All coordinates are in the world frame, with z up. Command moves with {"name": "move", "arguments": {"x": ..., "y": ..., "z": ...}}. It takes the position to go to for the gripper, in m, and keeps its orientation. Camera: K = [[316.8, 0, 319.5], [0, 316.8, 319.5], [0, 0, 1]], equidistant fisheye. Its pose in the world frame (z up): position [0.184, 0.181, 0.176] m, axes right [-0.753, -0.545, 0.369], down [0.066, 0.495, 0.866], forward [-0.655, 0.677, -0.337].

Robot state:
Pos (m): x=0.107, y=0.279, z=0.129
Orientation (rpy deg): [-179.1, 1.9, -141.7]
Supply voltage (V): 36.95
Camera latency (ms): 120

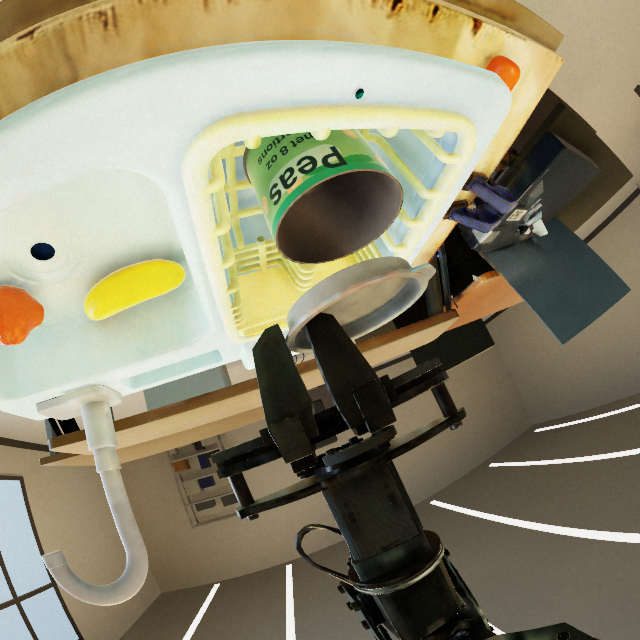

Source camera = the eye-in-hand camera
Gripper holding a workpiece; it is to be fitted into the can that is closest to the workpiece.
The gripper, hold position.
{"name": "move", "arguments": {"x": 0.107, "y": 0.279, "z": 0.129}}
